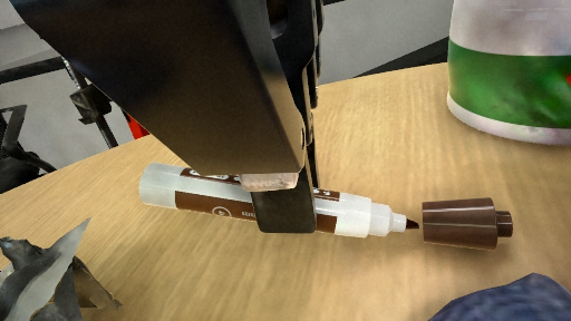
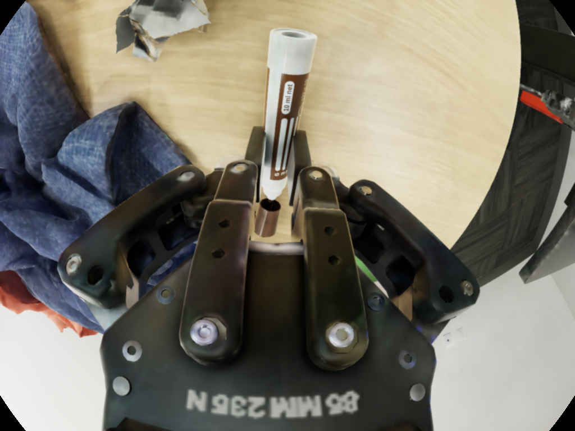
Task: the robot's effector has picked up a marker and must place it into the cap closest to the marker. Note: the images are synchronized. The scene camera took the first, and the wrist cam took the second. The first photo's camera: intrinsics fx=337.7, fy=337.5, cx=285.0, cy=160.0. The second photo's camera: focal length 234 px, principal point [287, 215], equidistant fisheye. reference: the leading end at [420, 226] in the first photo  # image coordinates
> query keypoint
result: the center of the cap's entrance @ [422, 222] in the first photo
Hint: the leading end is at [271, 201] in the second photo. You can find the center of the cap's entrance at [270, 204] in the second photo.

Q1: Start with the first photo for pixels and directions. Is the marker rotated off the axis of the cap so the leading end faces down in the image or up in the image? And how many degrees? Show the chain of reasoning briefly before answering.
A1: Leading end at [420, 226]
50 mm back along its center line: [294, 206]
If it were straight, that would be at [300, 223]
The difference has a component of 16.0 px up in the image
At about 2.37 px/mm, that's 16.0 / 2.37 = 6.8 mm
Its rear end leans asin(6.8 / 50) = 8° that way, so its leading end points down in the image
=> 8° down

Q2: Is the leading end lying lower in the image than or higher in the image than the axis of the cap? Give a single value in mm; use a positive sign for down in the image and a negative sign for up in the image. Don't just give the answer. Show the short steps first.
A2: Leading end at [420, 226], cap at [422, 222]
Gap along the axis ≈ 0.9 mm
Pushed straight in, it lands at [423, 226]
Its miss has a component of 4.6 px down in the image
Scale that way ≈ 2.62 px/mm
Offset = 4.6 / 2.62 = 1.8 mm
=> 1.8

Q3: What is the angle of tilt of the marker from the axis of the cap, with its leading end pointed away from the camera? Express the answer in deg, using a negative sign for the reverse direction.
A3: 17

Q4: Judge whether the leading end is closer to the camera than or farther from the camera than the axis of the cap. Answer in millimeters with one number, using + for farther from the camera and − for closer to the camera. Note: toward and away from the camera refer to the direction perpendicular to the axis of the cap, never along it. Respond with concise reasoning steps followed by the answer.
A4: The first photo: leading end at [420, 226], cap at [422, 222]
The second photo: leading end at [271, 201], cap at [270, 204]
Let g be the gap along the axis, d the offset away from the first photo's camera, and s the offset downward in the first photo
s ≈ 1.7 mm
In the first photo it looks 0.8 mm out along the axis: 1.0 g - 0.01 d = 0.8
In the second photo it looks 0.2 mm across the axis (right is positive): 0.63 d - 0.77 s = 0.2
Solving: g = 0.8 mm, d = 2.4 mm
=> 2.4
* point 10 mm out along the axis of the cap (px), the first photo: [395, 221]
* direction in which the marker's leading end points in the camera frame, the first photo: [0.98, 0.14, -0.11]
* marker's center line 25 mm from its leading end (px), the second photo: [274, 177]
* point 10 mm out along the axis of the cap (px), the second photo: [273, 193]
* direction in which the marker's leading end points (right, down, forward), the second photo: [-0.12, 0.53, 0.84]
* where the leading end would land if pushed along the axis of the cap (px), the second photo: [271, 202]

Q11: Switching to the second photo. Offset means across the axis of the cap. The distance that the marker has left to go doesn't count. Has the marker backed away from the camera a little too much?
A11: Yes

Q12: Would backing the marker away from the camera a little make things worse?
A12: Yes
